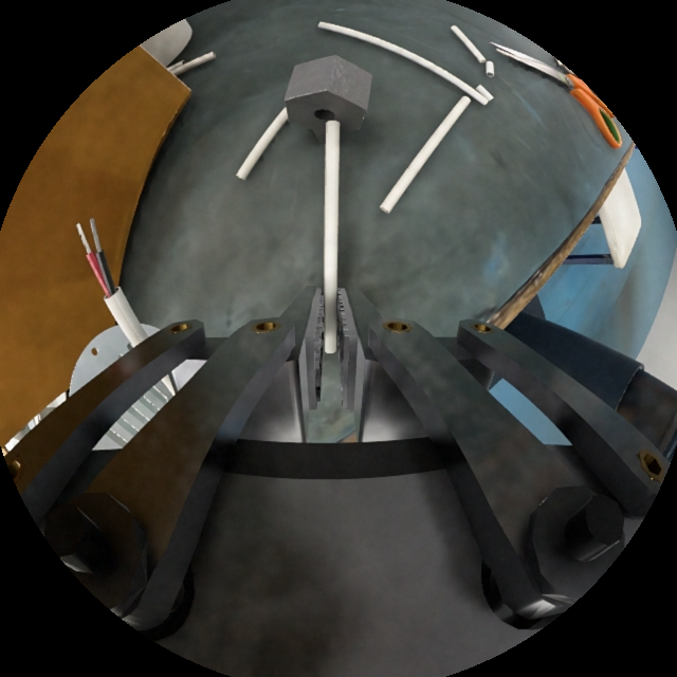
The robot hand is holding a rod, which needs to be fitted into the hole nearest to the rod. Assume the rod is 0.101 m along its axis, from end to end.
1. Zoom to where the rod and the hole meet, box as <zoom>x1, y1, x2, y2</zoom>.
<zoom>270, 70, 380, 180</zoom>
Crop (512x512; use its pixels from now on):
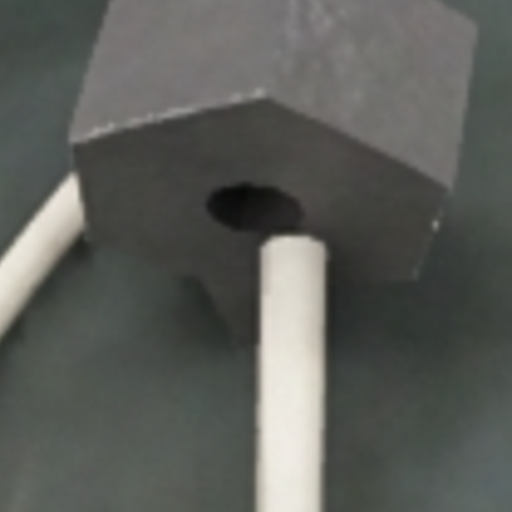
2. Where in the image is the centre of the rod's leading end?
x=294, y=248
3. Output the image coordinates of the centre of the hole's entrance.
x=254, y=209
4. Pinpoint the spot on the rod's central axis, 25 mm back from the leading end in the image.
x=289, y=502
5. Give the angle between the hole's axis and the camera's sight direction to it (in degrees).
57°
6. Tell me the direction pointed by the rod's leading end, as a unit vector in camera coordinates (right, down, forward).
[0.02, -0.90, -0.43]
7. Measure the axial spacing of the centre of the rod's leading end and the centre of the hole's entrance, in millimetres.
2 mm
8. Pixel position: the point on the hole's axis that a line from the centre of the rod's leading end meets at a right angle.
x=251, y=226
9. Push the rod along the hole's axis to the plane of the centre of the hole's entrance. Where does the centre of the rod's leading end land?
x=297, y=231
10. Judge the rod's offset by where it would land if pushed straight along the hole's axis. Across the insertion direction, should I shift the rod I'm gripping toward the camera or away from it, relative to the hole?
I should shift it toward the camera.
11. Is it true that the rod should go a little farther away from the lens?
No
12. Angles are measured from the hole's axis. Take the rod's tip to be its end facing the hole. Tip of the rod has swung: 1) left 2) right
1
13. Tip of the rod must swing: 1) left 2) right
2
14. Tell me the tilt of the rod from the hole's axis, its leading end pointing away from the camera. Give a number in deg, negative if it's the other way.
-7
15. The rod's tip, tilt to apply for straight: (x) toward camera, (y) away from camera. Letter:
y
